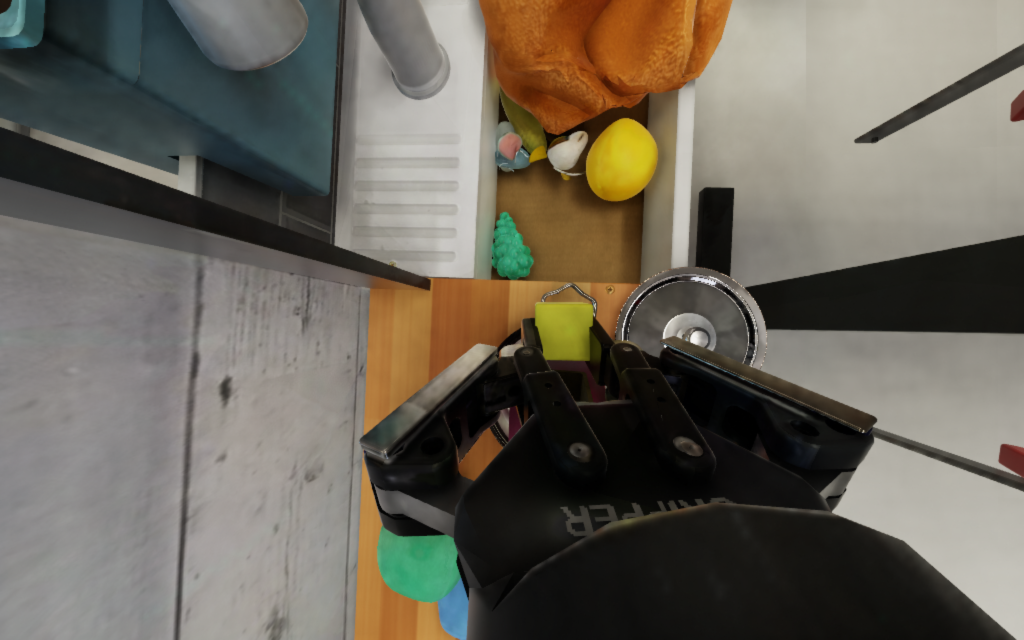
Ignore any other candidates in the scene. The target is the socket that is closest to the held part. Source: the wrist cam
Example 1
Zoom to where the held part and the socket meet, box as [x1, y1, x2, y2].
[490, 280, 650, 440]
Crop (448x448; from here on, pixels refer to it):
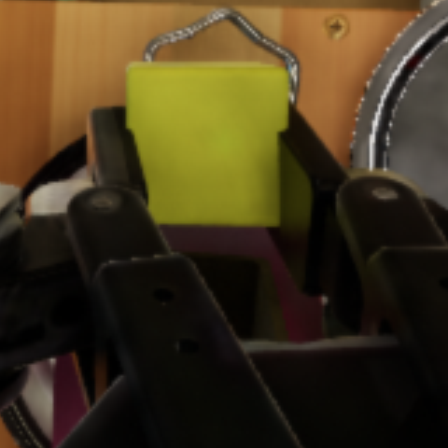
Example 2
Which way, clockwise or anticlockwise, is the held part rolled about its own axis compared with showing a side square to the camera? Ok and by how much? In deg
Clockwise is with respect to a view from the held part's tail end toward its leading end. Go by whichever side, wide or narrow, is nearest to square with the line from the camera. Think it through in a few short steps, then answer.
Across its leading end, its midline runs from (125, 209) to (272, 212)
Square to the camera, that would run from (125, 207) to (273, 213)
So it's rolled about 5° anticlockwise
Answer: anticlockwise, 5°
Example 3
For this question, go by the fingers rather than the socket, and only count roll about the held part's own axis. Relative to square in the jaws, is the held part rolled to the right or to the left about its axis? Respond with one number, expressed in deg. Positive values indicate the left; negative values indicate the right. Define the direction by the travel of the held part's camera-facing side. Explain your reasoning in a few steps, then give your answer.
Across its leading end, its midline runs from (125, 209) to (272, 212)
Square in the fingers, that would run from (125, 210) to (271, 210)
So it's rolled about 6° to the left
Answer: 6
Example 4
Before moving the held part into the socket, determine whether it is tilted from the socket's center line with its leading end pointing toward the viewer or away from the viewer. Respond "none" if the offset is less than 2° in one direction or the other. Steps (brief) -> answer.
Leading end at (198, 210)
20 mm back along its center line: (200, 110)
If it were straight, that would be at (205, 114)
The difference has a component of 5.4 px away from the viewer
At about 1.42 px/mm, that's 5.4 / 1.42 = 3.8 mm
Its tail end leans asin(3.8 / 20) = 11° that way, so its leading end points toward the viewer
Answer: toward
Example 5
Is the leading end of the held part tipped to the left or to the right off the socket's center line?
right
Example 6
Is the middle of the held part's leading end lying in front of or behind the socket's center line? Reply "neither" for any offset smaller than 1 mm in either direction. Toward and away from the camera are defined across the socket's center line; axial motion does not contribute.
behind
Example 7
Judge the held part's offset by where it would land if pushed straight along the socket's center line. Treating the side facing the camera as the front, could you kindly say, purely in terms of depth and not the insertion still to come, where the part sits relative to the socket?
Behind it
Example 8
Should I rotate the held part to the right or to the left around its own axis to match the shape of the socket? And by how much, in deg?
left, 2°
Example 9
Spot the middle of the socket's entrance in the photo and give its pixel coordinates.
(184, 291)
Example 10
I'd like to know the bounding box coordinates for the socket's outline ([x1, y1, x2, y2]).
[97, 249, 277, 343]
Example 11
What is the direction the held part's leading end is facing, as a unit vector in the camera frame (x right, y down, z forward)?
[0.00, 1.00, 0.09]
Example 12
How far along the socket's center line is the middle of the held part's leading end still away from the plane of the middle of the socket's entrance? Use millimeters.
14.2 mm
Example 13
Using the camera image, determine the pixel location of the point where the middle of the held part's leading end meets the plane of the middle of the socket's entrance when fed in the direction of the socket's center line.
(193, 274)
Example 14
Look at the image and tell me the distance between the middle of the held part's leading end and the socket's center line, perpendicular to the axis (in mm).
7.7 mm
